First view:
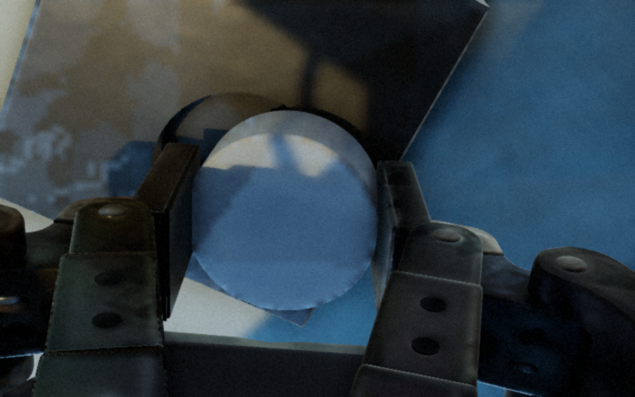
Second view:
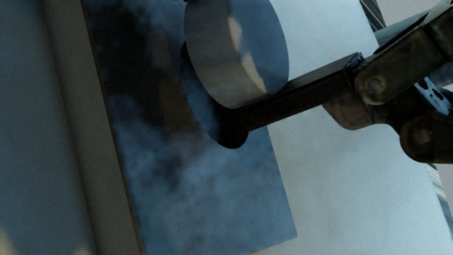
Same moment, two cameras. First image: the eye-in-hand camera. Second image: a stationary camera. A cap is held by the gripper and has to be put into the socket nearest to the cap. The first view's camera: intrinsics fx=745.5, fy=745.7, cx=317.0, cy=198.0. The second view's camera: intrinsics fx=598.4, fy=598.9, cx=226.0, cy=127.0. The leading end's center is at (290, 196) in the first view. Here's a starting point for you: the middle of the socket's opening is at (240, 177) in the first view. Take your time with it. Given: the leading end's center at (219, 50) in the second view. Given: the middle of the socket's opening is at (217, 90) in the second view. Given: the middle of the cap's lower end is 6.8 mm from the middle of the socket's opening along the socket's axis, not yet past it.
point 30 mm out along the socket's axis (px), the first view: (219, 241)
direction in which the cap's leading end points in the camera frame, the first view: [0.10, -0.39, 0.91]
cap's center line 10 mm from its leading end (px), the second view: (245, 40)
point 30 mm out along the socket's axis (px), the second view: (296, 58)
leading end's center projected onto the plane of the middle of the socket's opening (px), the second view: (202, 57)
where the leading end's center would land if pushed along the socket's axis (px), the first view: (292, 184)
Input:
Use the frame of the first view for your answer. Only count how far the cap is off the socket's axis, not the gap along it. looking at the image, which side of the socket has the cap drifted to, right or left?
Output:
right
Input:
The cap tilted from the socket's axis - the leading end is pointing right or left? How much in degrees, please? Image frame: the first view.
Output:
3.9 deg right
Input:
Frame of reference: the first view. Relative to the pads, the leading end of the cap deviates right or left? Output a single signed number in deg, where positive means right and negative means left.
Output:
+5.8
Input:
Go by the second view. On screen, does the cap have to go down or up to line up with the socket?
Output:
Down
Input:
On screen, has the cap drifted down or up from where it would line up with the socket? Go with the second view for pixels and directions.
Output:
Up
